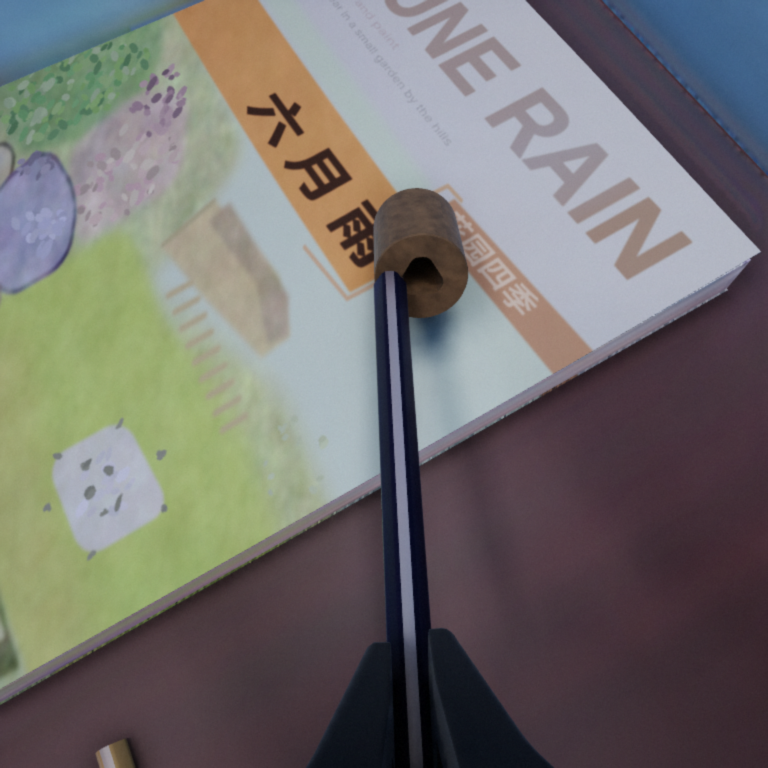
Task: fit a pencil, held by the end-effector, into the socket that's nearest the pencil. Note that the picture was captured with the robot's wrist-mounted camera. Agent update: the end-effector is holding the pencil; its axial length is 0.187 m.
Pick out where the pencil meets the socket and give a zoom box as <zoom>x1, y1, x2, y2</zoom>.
<zoom>310, 230, 480, 400</zoom>
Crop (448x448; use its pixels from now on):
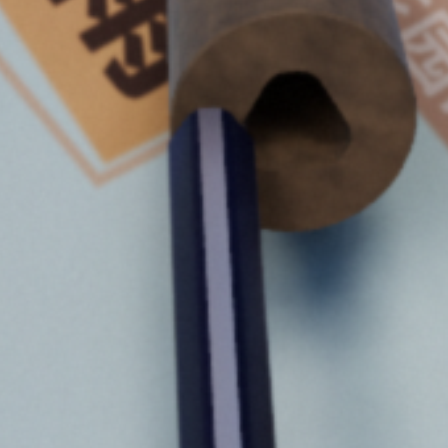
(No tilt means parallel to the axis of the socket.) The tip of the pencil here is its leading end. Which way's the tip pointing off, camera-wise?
Toward the camera.
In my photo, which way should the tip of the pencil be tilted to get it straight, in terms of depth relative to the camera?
Away from the camera
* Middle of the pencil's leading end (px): (210, 138)
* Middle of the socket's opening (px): (293, 126)
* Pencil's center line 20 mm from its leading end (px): (221, 332)
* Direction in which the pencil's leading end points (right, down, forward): [-0.04, -0.82, 0.57]
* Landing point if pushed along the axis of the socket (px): (210, 132)
